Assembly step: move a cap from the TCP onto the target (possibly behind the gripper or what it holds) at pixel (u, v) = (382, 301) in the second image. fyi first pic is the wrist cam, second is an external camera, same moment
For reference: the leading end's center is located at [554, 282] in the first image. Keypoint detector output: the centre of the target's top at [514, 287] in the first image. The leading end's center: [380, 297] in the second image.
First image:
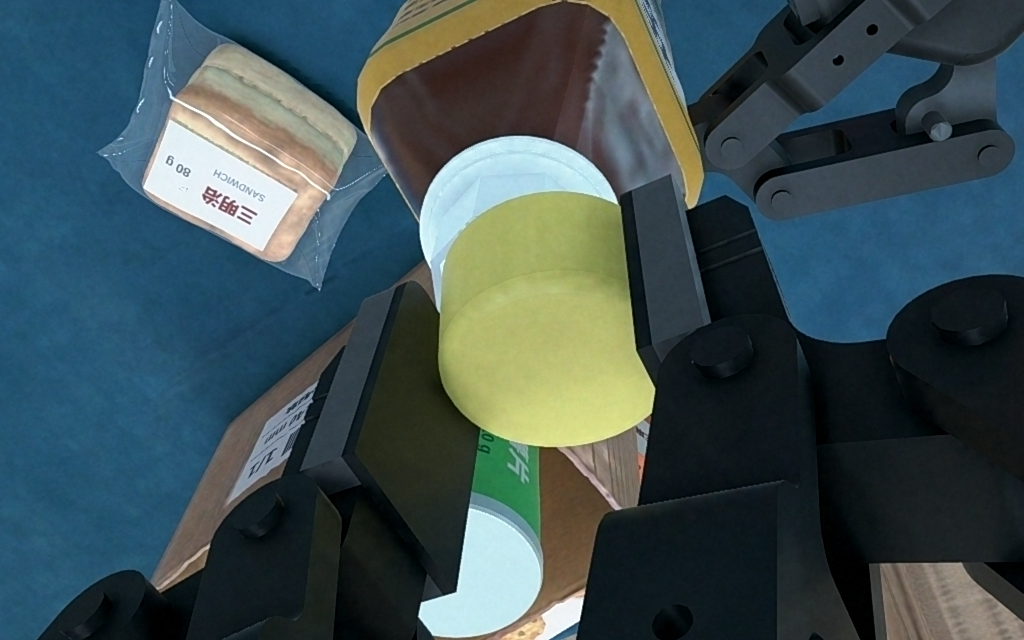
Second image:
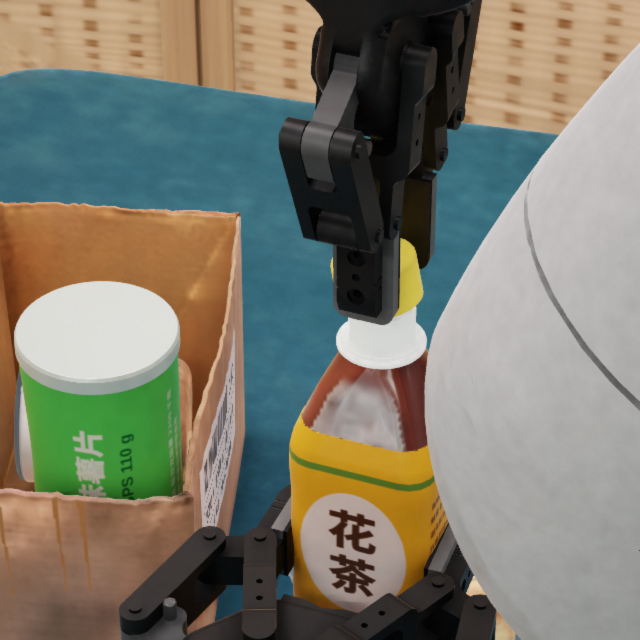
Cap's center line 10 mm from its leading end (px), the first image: [557, 332]
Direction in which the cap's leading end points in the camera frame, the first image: [-0.01, -0.67, 0.74]
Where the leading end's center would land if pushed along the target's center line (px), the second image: [379, 314]
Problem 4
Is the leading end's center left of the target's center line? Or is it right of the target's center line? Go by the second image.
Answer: Left
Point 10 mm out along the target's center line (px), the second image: [382, 278]
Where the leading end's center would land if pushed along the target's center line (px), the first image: [555, 258]
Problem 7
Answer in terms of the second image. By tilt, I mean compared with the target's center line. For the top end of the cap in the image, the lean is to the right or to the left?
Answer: left
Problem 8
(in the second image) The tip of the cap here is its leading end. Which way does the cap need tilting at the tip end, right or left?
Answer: Left
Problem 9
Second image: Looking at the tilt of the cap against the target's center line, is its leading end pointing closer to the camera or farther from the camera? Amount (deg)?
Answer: 4° closer
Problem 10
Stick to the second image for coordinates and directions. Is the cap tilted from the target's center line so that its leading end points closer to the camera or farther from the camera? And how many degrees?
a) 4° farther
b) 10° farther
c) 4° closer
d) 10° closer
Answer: c
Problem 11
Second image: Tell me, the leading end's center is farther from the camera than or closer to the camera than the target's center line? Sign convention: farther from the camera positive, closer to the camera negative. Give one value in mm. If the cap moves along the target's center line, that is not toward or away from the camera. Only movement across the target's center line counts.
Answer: -7.8
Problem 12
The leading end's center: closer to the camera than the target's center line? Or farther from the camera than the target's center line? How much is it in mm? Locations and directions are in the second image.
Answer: 7.8 mm closer
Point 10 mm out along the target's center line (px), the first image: [510, 324]
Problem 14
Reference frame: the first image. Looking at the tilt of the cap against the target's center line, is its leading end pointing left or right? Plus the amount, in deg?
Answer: 4° left
